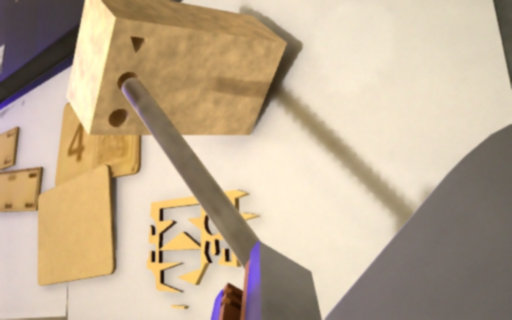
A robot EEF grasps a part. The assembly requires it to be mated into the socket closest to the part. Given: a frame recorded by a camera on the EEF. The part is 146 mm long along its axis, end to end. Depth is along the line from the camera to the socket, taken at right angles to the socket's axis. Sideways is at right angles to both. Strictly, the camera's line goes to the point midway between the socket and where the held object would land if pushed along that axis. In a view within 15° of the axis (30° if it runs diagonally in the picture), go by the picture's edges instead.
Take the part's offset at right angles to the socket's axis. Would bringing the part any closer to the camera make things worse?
Yes
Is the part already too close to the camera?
Yes
